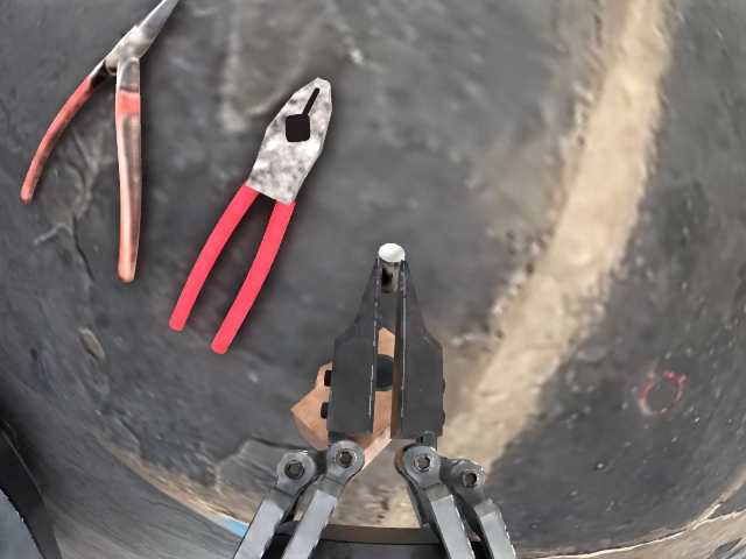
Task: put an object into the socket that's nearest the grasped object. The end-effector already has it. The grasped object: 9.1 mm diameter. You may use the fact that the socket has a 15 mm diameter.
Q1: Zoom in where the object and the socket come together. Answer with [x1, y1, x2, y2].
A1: [270, 160, 510, 400]
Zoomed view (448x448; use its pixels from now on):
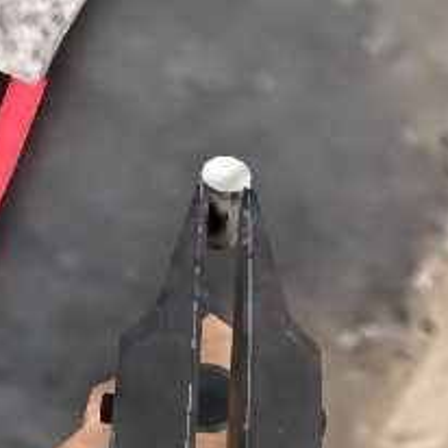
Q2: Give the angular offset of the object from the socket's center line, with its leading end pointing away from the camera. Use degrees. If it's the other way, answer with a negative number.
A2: +4
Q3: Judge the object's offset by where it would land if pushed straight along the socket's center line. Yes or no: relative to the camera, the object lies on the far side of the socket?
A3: Yes
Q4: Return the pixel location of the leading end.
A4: (218, 232)
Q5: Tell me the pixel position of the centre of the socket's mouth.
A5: (206, 397)
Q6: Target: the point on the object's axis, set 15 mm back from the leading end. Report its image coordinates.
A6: (225, 183)
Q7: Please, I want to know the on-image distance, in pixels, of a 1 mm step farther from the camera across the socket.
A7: 3.8
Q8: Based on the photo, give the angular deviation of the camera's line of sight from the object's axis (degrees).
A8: 39°
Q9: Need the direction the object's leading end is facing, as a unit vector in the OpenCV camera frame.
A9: [-0.05, 0.63, 0.78]
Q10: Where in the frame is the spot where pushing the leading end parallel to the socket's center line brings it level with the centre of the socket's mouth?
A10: (208, 323)
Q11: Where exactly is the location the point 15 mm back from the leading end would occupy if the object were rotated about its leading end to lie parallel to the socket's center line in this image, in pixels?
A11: (224, 180)
